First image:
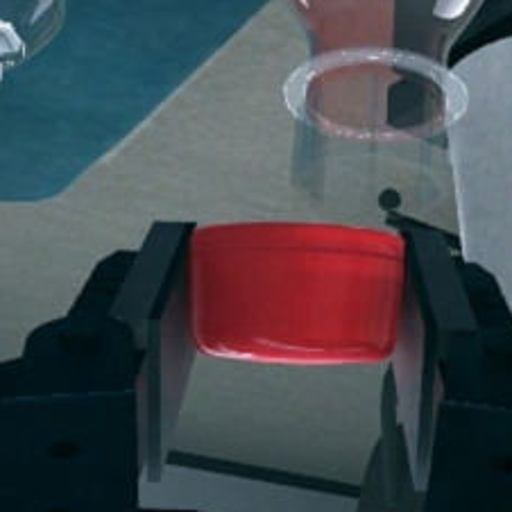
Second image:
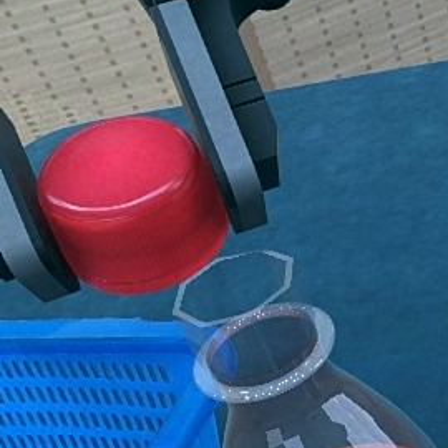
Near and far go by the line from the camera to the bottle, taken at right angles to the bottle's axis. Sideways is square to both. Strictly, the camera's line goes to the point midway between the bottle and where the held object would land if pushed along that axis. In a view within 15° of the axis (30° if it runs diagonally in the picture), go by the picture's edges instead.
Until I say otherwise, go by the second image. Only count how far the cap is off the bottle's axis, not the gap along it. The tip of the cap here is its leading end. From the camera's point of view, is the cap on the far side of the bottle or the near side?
The far side

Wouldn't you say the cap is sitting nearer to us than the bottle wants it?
No

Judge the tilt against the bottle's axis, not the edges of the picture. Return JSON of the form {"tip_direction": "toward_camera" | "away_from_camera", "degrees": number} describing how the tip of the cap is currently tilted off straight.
{"tip_direction": "away_from_camera", "degrees": 15}

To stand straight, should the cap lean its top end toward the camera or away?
away

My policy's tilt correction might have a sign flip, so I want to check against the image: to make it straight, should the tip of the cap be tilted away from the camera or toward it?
The tip should be tilted toward the camera.

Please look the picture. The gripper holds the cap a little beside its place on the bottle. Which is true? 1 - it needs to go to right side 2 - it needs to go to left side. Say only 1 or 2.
1

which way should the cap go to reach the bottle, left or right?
right

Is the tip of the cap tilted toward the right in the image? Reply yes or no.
no
